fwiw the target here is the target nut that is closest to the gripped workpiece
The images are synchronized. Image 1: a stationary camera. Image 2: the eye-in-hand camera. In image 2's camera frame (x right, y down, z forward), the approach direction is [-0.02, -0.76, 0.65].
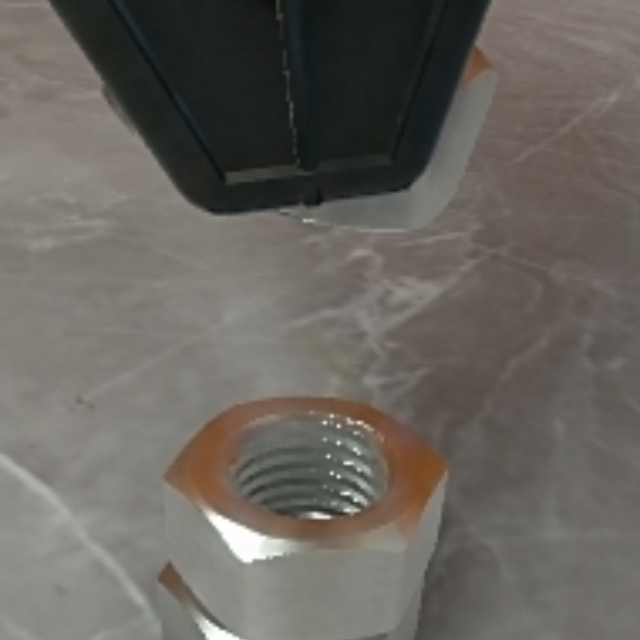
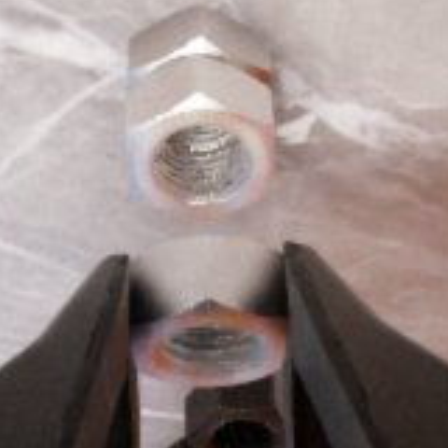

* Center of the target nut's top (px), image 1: [309, 459]
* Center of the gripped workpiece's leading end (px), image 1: [286, 164]
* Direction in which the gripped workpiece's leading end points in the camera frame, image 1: [-0.33, 0.80, 0.50]
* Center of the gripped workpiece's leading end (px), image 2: [208, 277]
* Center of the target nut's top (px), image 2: [200, 166]
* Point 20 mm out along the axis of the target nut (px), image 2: [203, 255]
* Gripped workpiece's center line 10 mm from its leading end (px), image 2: [210, 341]
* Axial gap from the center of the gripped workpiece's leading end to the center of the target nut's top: 27.1 mm
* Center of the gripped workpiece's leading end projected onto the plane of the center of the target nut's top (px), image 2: [203, 153]
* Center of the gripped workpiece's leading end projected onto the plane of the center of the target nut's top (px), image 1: [281, 457]

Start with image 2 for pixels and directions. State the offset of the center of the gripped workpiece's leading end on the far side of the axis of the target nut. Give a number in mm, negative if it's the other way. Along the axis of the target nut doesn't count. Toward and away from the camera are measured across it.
-2.5

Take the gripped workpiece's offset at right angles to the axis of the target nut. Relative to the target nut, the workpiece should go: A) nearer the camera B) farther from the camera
B

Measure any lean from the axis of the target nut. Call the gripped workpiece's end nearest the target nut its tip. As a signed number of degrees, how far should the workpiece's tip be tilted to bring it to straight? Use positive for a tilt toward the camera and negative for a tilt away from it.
-14°

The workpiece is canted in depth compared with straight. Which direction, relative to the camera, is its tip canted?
Toward the camera

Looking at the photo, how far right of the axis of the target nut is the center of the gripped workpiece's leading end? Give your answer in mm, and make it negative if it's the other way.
0.6

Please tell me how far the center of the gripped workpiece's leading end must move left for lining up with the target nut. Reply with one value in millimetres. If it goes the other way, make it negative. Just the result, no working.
0.6
